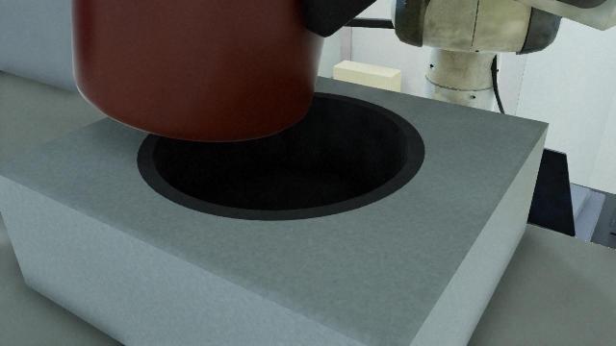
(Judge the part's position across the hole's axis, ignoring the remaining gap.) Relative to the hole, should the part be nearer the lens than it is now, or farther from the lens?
Nearer
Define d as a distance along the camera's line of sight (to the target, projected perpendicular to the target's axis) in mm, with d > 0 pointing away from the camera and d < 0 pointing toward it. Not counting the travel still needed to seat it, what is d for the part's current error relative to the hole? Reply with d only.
23.4
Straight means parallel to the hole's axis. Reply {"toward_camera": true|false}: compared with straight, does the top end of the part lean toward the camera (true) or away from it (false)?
{"toward_camera": true}
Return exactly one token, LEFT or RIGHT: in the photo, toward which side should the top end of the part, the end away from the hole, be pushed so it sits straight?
LEFT
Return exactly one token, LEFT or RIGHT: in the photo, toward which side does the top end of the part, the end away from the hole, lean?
RIGHT
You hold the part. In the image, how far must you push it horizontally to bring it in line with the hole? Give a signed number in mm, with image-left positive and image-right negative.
-24.0 mm
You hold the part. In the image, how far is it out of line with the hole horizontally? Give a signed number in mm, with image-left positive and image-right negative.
+24.0 mm
